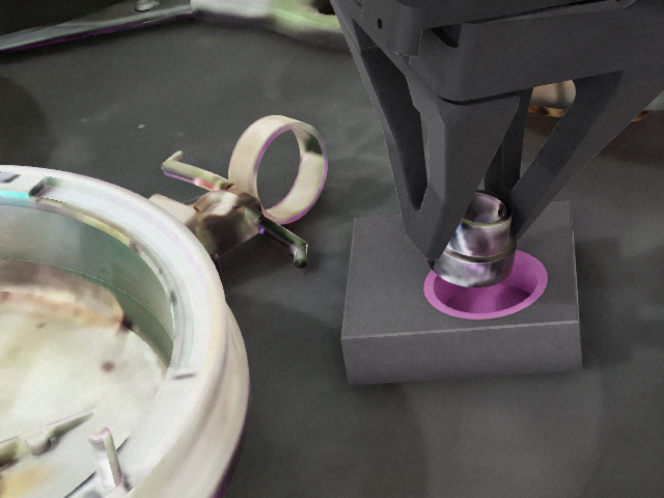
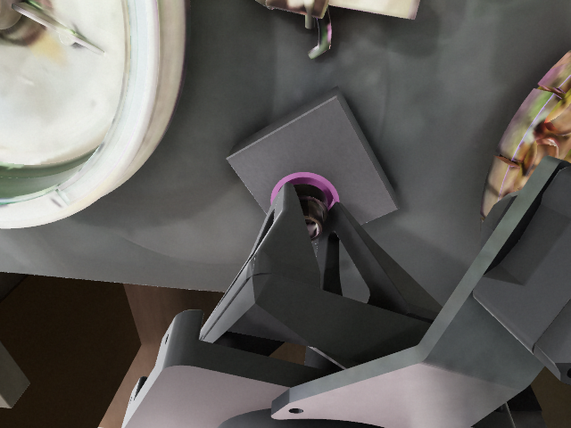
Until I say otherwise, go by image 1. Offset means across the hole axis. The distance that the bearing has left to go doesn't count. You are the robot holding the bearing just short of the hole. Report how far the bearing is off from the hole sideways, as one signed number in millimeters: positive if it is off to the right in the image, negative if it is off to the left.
-3.7 mm
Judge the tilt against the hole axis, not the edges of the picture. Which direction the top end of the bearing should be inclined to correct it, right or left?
It should be inclined to the left.
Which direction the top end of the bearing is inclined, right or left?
It is inclined to the right.
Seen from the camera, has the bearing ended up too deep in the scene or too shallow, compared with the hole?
Too deep
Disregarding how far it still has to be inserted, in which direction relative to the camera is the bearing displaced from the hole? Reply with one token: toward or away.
away
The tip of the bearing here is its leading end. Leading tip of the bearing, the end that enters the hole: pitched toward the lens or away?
Away
